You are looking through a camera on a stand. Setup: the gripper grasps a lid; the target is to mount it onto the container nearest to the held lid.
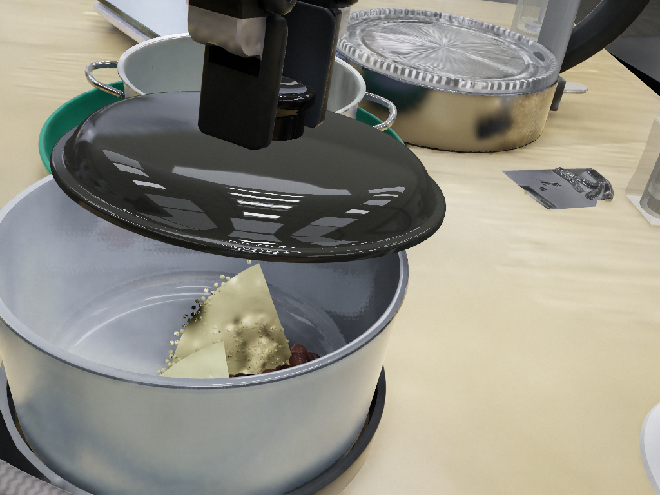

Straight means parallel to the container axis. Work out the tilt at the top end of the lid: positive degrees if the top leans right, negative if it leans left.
+3°
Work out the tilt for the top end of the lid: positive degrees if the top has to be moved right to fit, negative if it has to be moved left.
-3°
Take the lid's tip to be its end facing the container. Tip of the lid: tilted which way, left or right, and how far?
3° to the left
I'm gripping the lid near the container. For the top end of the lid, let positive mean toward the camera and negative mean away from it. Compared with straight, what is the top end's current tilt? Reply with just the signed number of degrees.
-7
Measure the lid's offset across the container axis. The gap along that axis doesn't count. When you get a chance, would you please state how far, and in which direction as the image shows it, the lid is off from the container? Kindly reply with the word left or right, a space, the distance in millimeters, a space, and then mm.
right 14.3 mm
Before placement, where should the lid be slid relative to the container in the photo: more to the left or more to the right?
It should be slid more to the left.
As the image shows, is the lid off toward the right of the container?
Yes
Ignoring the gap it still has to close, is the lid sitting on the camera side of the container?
No
